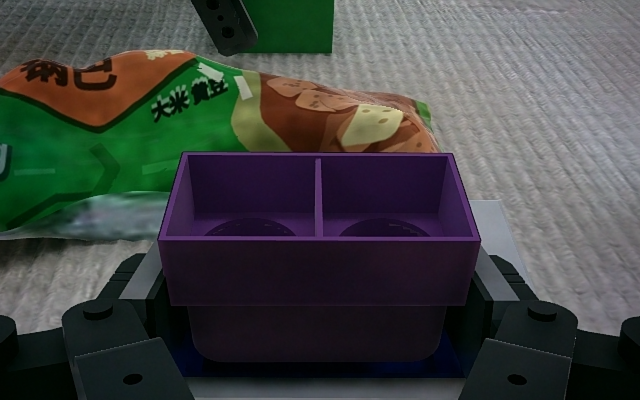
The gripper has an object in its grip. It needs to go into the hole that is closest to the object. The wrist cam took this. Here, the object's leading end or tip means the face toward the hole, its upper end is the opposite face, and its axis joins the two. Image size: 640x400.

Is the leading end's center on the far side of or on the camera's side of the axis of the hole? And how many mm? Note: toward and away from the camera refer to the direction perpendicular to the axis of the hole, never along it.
0.5 mm to the camera's side
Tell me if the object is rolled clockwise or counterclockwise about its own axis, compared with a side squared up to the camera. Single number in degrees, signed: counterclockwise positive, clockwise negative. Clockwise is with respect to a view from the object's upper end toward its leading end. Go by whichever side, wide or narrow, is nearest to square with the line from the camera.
2
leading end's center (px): [316, 317]
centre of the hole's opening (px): [322, 318]
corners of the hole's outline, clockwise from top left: [202, 270], [438, 273], [462, 373], [184, 371]
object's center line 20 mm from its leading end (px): [317, 258]
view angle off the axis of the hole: 41°
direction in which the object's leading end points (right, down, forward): [-0.02, 0.79, 0.61]
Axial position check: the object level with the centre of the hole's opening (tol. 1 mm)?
yes
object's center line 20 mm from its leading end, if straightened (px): [319, 258]
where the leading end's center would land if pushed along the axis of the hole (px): [316, 319]
